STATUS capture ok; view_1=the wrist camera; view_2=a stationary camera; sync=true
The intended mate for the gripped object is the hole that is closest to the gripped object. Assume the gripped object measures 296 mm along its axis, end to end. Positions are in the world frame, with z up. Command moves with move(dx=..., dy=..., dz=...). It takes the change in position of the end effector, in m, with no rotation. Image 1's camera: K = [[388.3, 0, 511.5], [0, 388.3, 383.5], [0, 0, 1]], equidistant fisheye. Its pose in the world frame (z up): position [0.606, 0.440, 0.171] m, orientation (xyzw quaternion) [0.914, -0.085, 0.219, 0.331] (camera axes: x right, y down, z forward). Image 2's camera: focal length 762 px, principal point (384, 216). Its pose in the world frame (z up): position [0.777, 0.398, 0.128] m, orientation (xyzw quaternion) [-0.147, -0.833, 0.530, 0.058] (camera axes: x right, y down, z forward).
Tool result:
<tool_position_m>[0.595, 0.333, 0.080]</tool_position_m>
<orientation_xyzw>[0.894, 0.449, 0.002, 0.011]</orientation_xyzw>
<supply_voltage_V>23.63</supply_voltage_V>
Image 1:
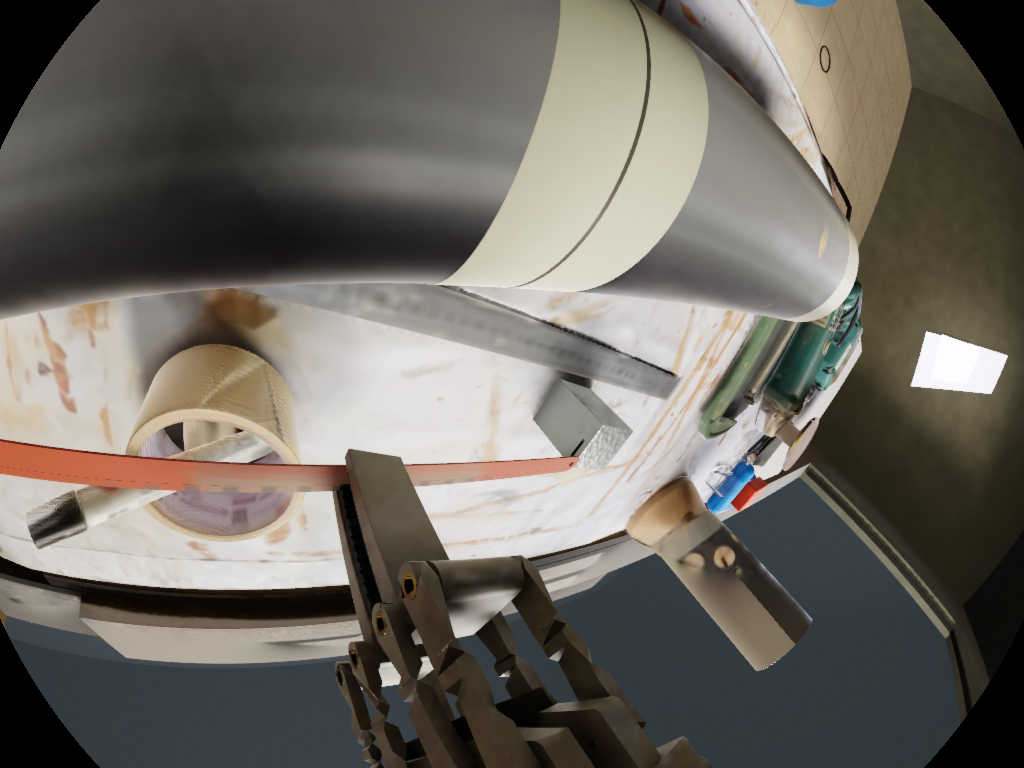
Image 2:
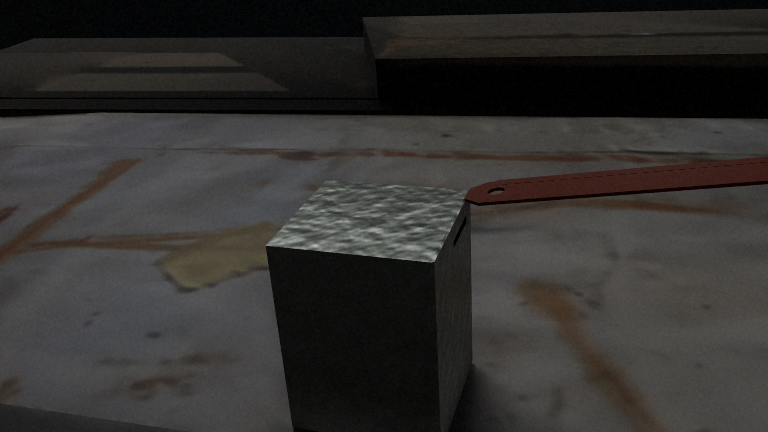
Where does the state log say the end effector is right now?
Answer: [0.595, 0.333, 0.080]
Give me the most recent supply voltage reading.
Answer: 23.63 V
